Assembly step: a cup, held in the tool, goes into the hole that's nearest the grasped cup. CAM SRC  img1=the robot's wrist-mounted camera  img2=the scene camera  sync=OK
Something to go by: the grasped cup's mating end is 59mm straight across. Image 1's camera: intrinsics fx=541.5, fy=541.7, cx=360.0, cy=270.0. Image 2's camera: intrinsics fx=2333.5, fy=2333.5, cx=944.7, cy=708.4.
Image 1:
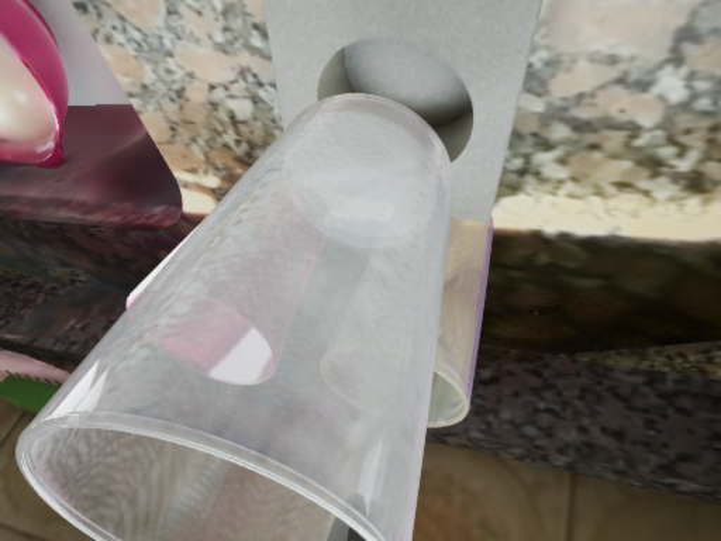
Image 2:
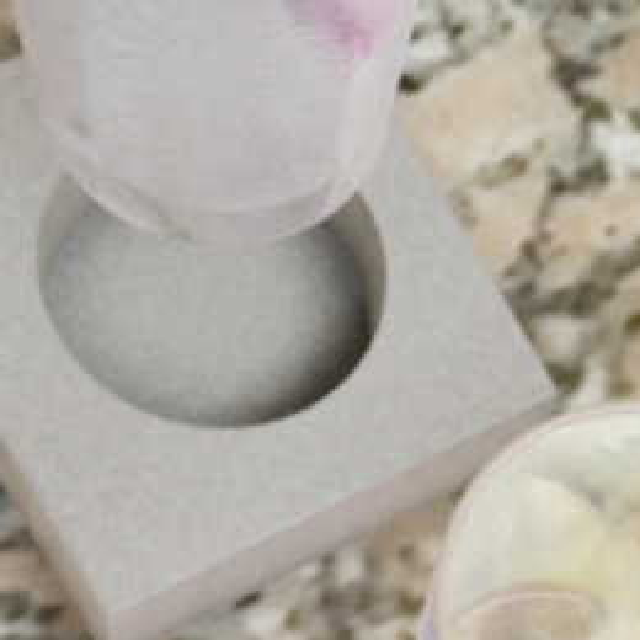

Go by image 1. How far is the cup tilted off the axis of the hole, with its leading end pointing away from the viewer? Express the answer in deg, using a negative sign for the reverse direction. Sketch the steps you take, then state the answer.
If it were straight, the cup would be seen about 45° from end-on
It's seen about 35° from end-on
Its back end leans 45 - 35 = 10° toward the viewer, so its leading end points away from the viewer
Answer: 10

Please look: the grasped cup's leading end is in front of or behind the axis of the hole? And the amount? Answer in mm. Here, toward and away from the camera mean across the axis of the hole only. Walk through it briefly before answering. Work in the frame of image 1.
Image 1: leading end at (366, 174), hole at (392, 114)
Image 2: leading end at (214, 104), hole at (215, 266)
Let g be the gap along the axis, d the offset away from image 1's camera, and s the offset to the right in image 1
s ≈ 0.3 mm
In image 1 it looks 19.9 mm out along the axis: 0.62 g + 0.78 d = 19.9
In image 2 it looks 26.1 mm out along the axis: 0.34 g - 0.91 d + 0.25 s = 26.1
Solving: g = 46.3 mm, d = -11.3 mm
Answer: In front, 11.3 mm

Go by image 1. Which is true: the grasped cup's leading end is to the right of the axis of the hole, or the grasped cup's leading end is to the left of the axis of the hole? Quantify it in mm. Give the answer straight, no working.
Right, 0.3 mm

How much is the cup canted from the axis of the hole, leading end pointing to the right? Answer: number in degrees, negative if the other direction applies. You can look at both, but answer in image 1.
0
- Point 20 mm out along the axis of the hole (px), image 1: (377, 146)
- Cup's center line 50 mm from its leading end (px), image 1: (319, 281)
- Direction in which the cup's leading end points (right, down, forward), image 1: [0.24, -0.66, 0.71]
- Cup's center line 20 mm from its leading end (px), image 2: (215, 32)
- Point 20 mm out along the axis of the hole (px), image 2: (219, 227)
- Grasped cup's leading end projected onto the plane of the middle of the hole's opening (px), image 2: (205, 207)
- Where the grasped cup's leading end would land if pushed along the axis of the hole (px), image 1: (404, 91)

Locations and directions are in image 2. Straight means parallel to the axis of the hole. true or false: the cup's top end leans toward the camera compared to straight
false

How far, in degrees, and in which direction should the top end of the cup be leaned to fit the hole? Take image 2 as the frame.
2° to the right

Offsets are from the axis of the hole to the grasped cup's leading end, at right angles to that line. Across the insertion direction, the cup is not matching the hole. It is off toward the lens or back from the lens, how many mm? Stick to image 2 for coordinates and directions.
Back from the lens, 11.0 mm.

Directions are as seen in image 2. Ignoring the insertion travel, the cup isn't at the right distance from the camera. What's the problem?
It's too far from the camera.
